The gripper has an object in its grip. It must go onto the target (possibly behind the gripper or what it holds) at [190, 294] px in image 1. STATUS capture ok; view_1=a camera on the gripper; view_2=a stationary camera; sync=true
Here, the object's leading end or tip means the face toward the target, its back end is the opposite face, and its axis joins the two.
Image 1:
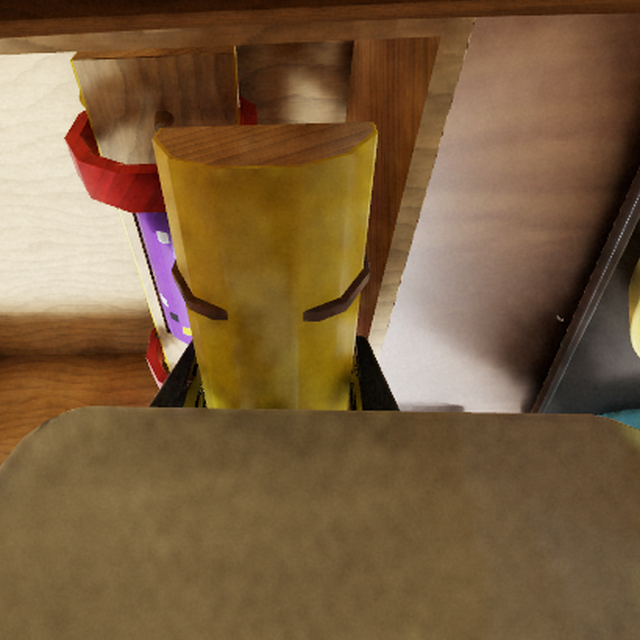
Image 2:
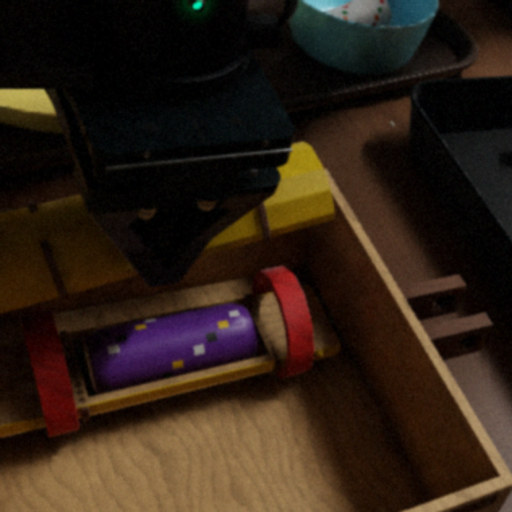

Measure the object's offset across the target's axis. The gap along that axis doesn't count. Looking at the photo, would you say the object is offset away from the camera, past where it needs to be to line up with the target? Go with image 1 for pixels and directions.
No
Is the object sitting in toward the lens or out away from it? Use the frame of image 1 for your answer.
in
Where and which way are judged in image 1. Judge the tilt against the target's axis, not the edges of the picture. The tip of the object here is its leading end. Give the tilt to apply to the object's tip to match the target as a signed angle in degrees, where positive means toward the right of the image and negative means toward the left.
-5.7°
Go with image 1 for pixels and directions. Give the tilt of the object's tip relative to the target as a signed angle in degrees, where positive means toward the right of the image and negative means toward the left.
+5.7°
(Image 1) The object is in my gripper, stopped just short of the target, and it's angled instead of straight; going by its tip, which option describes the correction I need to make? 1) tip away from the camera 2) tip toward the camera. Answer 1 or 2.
2
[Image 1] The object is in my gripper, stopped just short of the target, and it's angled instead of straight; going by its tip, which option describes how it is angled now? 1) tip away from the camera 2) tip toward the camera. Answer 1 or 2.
1
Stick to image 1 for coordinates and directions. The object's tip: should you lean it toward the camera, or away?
toward
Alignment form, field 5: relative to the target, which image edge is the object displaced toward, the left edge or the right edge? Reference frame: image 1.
Right edge
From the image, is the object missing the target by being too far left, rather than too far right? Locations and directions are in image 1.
No
